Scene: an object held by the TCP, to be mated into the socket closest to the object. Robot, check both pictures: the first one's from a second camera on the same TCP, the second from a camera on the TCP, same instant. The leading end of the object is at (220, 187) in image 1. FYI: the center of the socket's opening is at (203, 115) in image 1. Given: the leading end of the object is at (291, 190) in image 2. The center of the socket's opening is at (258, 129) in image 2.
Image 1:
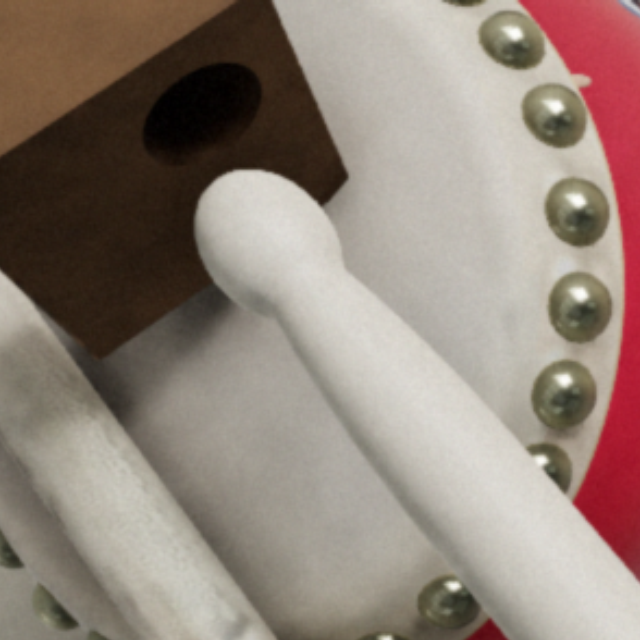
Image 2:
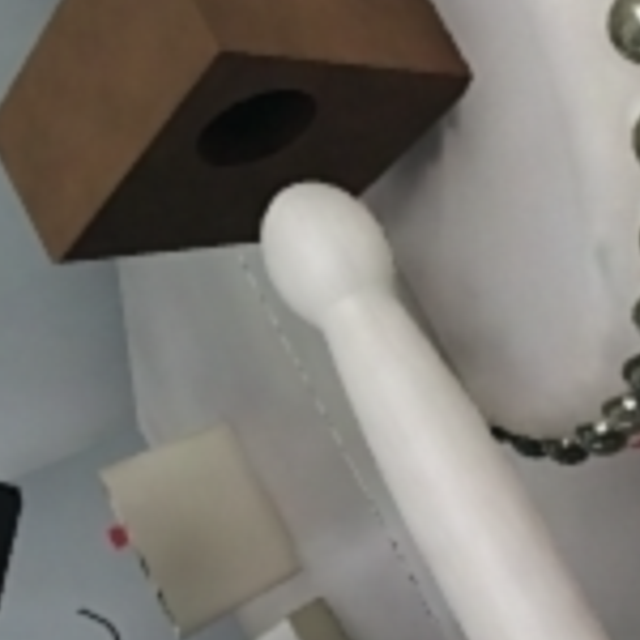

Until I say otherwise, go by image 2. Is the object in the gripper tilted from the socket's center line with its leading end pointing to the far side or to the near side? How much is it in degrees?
Far side, 1 deg

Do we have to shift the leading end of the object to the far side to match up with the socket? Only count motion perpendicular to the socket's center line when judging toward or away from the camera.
No

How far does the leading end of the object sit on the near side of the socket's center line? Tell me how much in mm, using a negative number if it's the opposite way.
-5.0
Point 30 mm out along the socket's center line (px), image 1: (354, 302)
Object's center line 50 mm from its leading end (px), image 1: (485, 505)
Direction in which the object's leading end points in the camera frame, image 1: [-0.64, -0.73, 0.24]
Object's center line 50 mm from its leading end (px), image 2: (488, 547)
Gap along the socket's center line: 6.5 mm
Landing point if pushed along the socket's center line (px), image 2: (267, 146)
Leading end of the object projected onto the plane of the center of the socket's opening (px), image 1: (189, 148)

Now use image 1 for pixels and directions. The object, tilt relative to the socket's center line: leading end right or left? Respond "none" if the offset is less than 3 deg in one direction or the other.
none
